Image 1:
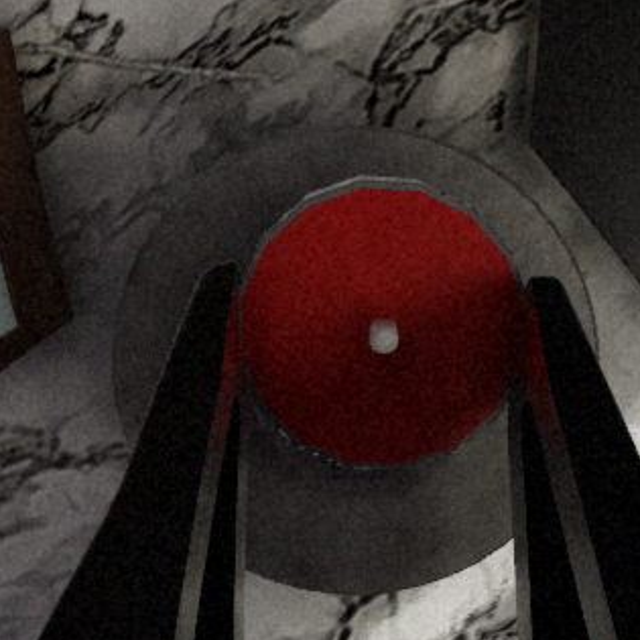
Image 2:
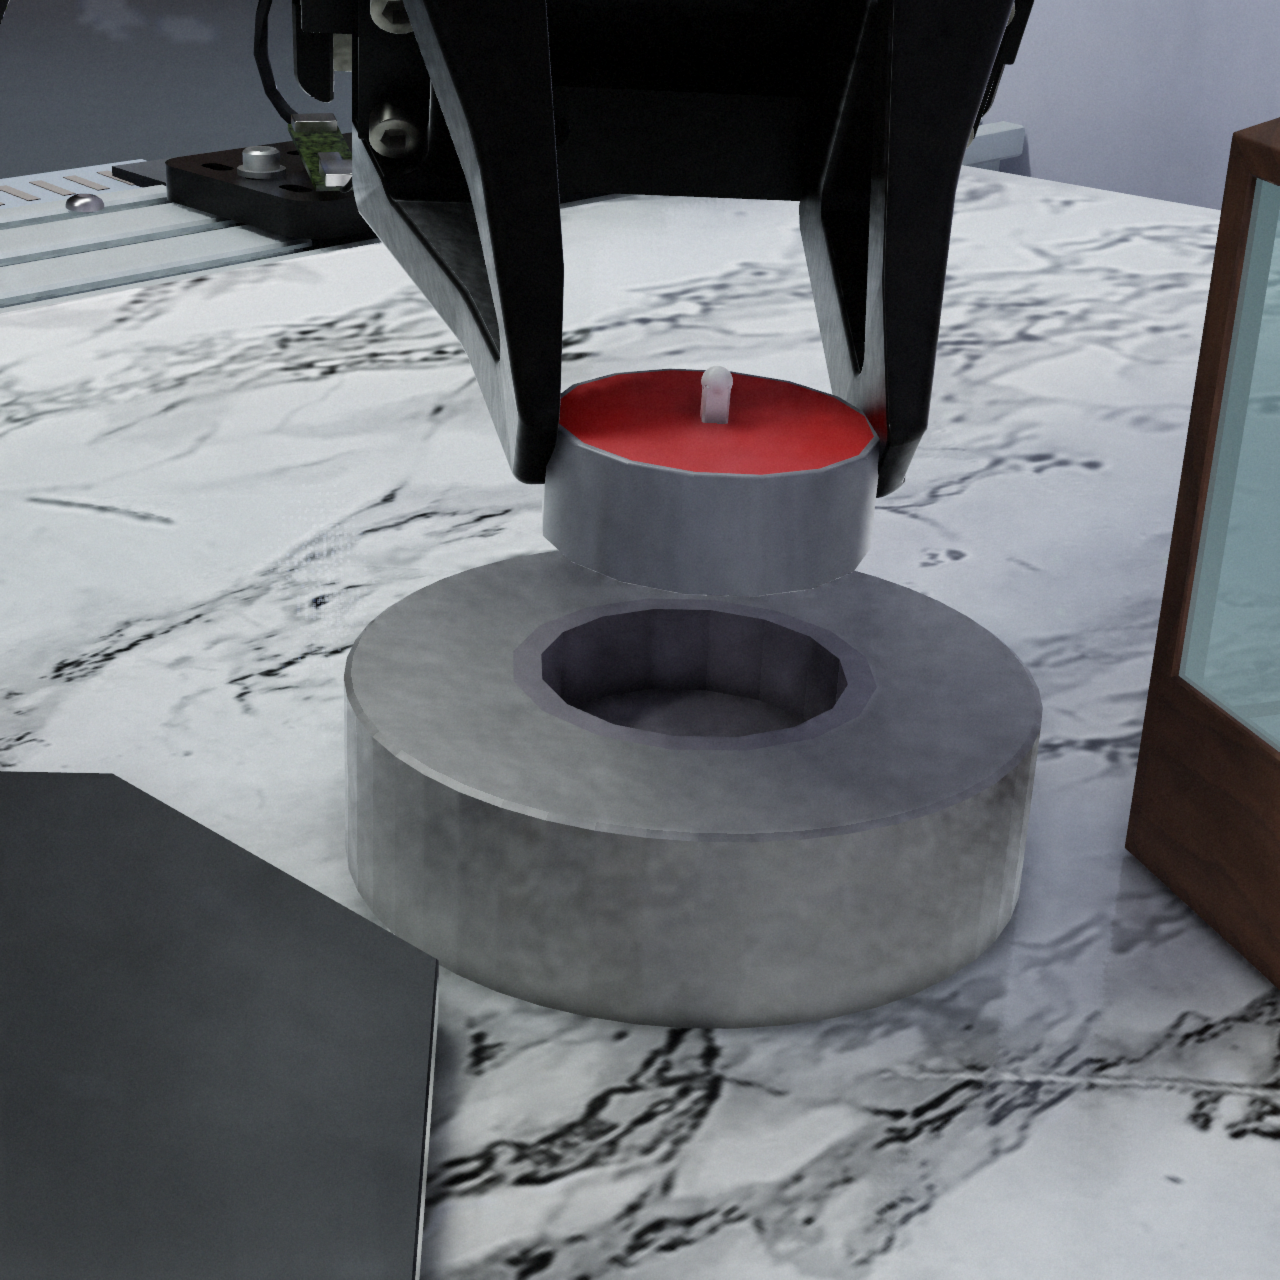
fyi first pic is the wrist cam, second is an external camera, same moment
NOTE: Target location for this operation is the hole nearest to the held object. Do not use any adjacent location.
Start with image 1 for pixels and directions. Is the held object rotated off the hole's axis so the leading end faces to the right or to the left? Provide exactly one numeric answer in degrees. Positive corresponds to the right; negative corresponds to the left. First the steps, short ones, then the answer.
Leading end at (379, 309)
20 mm back along its center line: (384, 341)
If it were straight, that would be at (387, 343)
The difference has a component of 3.3 px to the left
At about 8.32 px/mm, that's 3.3 / 8.32 = 0.4 mm
Its back end leans asin(0.4 / 20) = 1° that way, so its leading end points to the right
Final answer: 1

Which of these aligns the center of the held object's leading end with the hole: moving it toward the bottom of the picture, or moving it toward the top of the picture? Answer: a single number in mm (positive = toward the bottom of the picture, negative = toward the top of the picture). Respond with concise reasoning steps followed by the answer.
Leading end at (379, 309), hole at (357, 379)
Gap along the axis ≈ 25.9 mm
Pushed straight in, it lands at (371, 279)
Its miss has a component of 100.1 px toward the top of the picture
Scale that way ≈ 5.54 px/mm
Offset = 100.1 / 5.54 = 18.1 mm
Final answer: 18.1

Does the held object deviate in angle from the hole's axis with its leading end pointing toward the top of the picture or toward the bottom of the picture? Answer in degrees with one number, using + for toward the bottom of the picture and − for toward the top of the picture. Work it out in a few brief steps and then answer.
Leading end at (379, 309)
20 mm back along its center line: (384, 341)
If it were straight, that would be at (387, 343)
The difference has a component of 1.5 px toward the top of the picture
At about 8.07 px/mm, that's 1.5 / 8.07 = 0.2 mm
Its back end leans asin(0.2 / 20) = 1° that way, so its leading end points toward the bottom of the picture
Final answer: 1
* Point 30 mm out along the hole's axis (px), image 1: (362, 438)
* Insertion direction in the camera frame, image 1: [-0.14, -0.13, 0.98]
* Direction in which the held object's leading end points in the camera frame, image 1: [-0.12, -0.12, 0.99]
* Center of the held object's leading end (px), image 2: (704, 532)
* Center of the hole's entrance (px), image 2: (693, 669)
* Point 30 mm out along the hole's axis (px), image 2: (706, 448)
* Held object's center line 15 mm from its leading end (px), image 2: (714, 410)
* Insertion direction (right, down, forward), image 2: [-0.04, 0.91, 0.40]
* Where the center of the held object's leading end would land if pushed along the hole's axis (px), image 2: (692, 731)

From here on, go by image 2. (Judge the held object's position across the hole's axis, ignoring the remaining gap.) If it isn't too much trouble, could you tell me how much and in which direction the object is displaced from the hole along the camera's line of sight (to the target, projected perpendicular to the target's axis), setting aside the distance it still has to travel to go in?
18.3 mm toward the camera

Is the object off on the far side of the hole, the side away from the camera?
No

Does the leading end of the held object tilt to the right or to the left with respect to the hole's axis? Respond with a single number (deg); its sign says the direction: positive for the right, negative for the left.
-1
